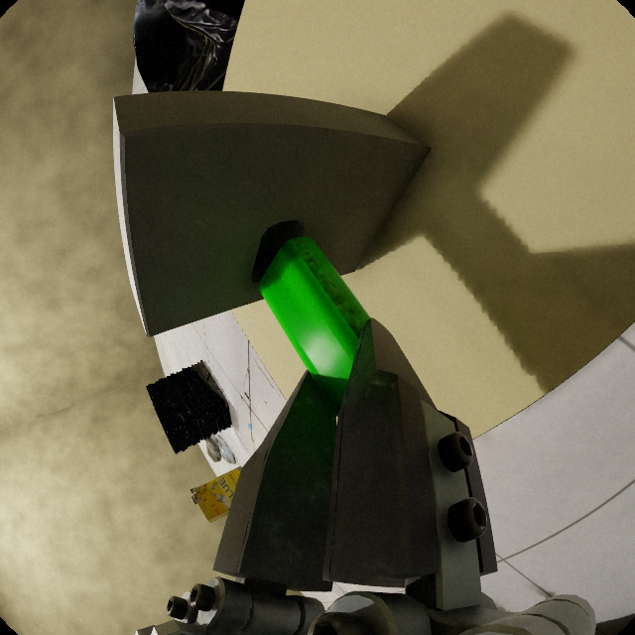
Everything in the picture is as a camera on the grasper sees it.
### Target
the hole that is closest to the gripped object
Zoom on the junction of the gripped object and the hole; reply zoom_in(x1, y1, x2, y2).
zoom_in(230, 190, 440, 400)
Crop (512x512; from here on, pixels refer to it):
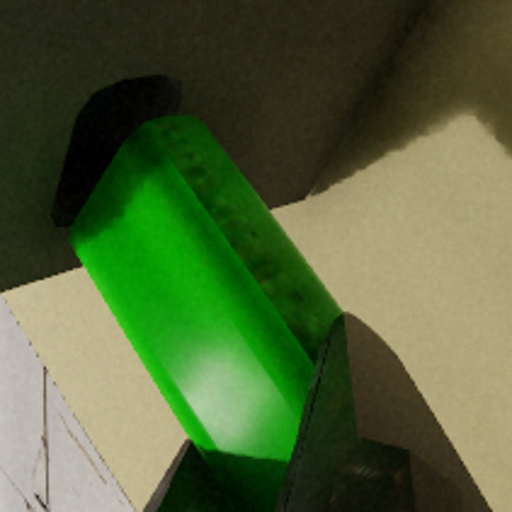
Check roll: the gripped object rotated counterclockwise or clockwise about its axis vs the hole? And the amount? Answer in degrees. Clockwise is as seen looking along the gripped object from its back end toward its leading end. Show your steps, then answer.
Across its leading end, its midline runs from [94, 241] to [179, 115]
Matched to the hole, that would run from [109, 237] to [162, 117]
So it's rolled about 13° clockwise
=> Clockwise, 13°
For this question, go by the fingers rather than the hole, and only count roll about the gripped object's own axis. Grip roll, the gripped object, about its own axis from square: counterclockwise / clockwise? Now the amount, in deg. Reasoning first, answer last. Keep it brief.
Across its leading end, its midline runs from [94, 241] to [179, 115]
Square in the fingers, that would run from [82, 242] to [191, 116]
So it's rolled about 11° counterclockwise
=> Counterclockwise, 11°
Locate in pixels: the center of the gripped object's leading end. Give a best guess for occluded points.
[133, 182]
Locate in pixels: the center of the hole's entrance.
[114, 156]
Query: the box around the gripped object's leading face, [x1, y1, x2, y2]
[68, 115, 202, 243]
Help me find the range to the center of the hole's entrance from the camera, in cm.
9.1 cm
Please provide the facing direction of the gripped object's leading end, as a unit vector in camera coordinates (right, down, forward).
[-0.54, -0.80, 0.28]
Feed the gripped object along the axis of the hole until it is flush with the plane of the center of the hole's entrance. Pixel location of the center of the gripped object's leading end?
[120, 164]
